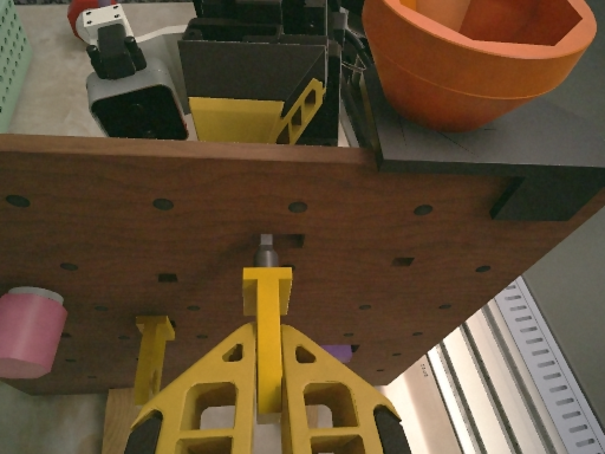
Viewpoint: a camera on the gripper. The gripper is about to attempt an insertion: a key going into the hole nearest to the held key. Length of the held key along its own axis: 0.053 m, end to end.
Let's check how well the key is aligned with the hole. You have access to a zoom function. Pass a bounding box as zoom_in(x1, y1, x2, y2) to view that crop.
zoom_in(160, 180, 400, 420)
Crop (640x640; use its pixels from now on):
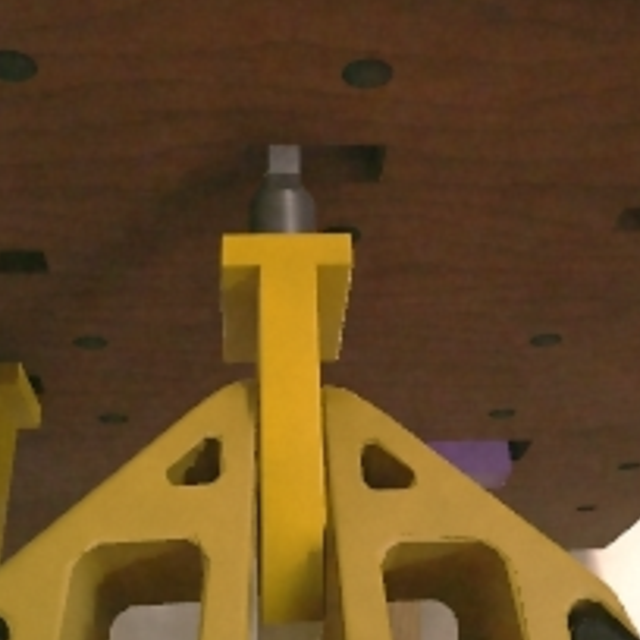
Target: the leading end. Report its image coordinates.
(281, 181)
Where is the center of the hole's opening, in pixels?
(314, 163)
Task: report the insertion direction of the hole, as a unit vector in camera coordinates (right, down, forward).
[-0.05, -0.84, 0.54]
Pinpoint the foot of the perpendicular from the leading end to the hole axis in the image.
(315, 193)
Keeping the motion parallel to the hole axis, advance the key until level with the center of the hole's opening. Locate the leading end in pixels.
(281, 149)
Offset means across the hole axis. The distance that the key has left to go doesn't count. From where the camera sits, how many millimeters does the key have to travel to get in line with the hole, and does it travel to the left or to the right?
4.3 mm, to the right
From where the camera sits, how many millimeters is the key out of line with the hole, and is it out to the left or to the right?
4.3 mm, to the left
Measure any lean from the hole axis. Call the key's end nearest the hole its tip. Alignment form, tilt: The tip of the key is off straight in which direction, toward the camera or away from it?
The tip is off straight by 4° away from the camera.
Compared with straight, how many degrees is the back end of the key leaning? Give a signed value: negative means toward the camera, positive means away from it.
-4°
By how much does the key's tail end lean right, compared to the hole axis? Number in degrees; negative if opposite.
+1
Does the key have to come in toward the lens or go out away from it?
out
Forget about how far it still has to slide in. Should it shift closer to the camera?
No
